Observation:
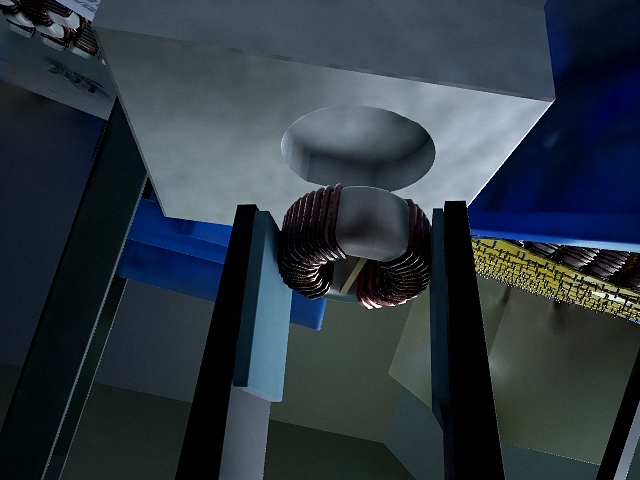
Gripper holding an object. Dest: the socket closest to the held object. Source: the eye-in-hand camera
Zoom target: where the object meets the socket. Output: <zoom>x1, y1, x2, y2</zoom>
<zoom>260, 30, 570, 340</zoom>
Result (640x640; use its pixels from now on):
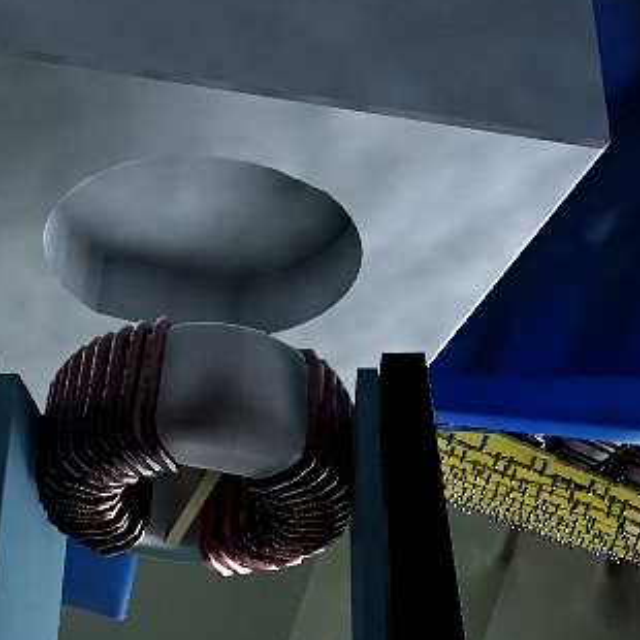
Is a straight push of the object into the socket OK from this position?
Not yet. Tilt the object's back end 6 deg farther from the camera, pivoting on its leading end. Then guide it straight in.
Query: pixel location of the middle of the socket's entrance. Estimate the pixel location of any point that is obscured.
(200, 260)
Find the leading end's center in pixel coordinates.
(199, 396)
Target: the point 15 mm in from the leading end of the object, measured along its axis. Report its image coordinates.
(192, 505)
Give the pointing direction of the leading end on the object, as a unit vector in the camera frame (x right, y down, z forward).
[0.09, -0.85, 0.52]
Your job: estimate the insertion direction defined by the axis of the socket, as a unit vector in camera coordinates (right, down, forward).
[0.10, -0.90, 0.42]
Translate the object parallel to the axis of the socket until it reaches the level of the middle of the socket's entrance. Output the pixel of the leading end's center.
(209, 258)
